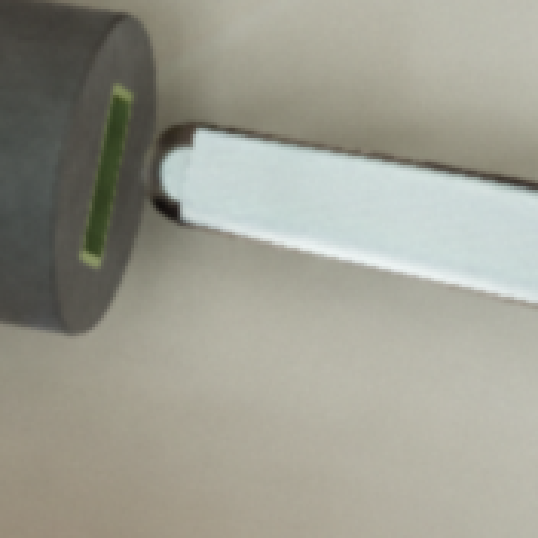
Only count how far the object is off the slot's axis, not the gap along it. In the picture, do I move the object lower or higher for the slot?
Move it lower in the picture.
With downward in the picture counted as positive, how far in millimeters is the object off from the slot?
-1.6 mm
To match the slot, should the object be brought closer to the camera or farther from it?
Closer
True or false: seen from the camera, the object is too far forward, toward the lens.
False
